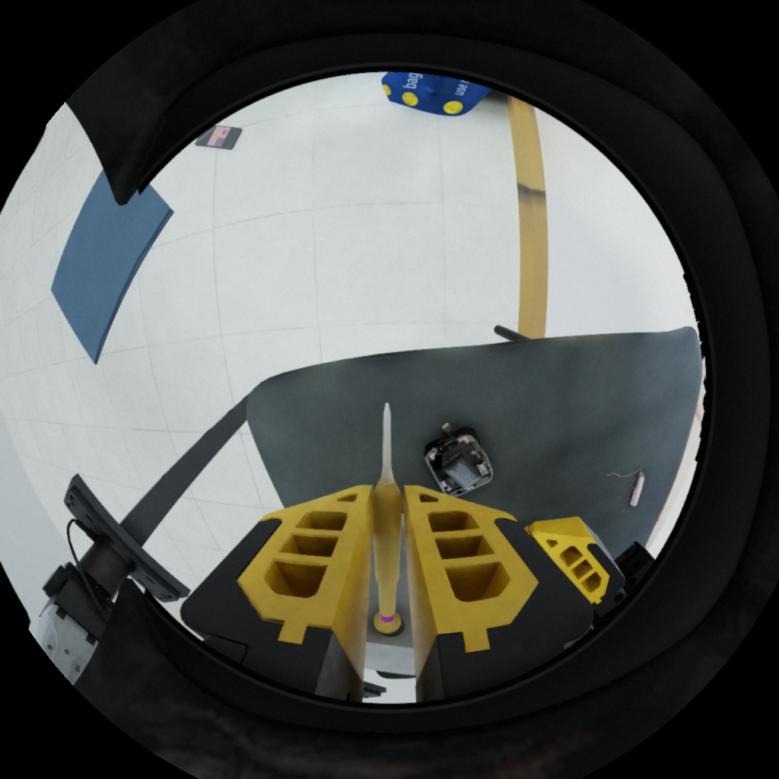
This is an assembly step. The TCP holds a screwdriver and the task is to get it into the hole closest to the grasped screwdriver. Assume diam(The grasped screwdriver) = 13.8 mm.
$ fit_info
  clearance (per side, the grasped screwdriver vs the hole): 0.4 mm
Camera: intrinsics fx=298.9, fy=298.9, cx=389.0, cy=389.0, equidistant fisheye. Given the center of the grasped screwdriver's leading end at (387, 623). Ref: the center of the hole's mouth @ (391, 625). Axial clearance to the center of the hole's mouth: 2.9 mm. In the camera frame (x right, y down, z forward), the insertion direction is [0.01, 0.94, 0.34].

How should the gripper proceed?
Move the screwdriver 1.9 mm right. Then slide it straight in.
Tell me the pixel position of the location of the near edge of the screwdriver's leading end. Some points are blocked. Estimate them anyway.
(387, 634)
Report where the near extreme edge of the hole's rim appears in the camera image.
(391, 637)
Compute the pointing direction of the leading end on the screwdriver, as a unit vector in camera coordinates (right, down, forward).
[0.00, 0.93, 0.36]
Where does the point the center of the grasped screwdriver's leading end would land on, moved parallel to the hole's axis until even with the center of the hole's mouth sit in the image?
(387, 625)
